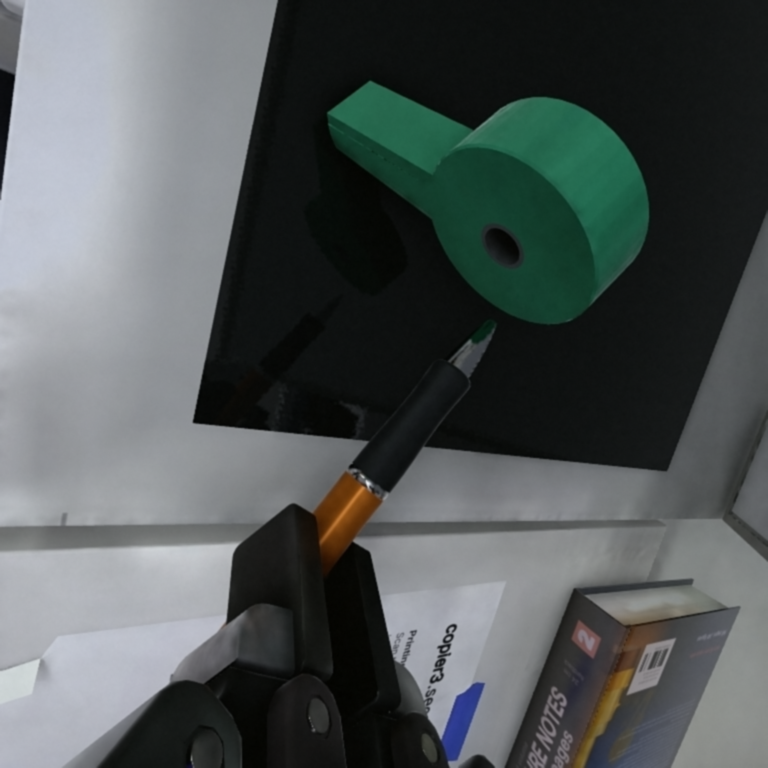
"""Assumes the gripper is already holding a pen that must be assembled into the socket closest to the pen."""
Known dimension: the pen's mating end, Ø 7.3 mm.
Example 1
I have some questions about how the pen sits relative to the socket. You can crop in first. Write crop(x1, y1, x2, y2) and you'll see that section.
crop(390, 210, 630, 450)
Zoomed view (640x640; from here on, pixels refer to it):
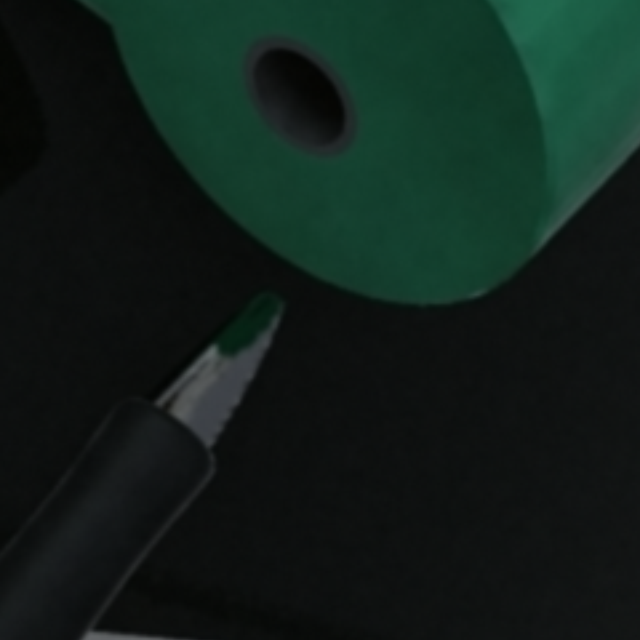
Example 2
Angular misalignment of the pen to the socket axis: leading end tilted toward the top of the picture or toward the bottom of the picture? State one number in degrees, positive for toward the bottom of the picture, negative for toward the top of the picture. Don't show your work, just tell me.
-7
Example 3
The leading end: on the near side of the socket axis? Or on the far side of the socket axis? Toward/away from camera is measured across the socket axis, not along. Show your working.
Leading end at (274, 299), socket at (298, 98)
Gap along the axis ≈ 12.3 mm
Pushed straight in, it lands at (352, 223)
Its miss has a component of 48.3 px to the far side
Scale that way ≈ 5.82 px/mm
Offset = 48.3 / 5.82 = 8.3 mm
=> far side
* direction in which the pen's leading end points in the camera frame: [0.62, -0.76, 0.17]
